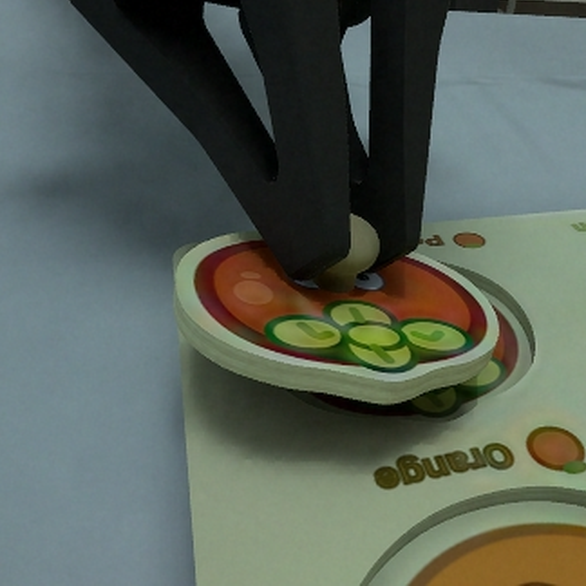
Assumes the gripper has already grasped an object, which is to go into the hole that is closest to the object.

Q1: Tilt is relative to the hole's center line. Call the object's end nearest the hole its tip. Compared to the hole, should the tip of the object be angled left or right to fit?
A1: Right.

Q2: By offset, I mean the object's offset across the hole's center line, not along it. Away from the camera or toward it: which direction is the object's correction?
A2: Away from the camera.

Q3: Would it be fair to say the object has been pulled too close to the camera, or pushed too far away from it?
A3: pulled

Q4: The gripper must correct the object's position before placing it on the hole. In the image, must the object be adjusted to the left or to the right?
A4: To the right

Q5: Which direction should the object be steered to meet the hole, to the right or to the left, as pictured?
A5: It should be steered to the right.

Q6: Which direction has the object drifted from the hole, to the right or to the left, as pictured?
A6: It has drifted to the left.

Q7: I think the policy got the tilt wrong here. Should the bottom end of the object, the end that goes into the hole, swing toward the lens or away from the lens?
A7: away

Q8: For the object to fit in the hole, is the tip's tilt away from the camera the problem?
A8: No
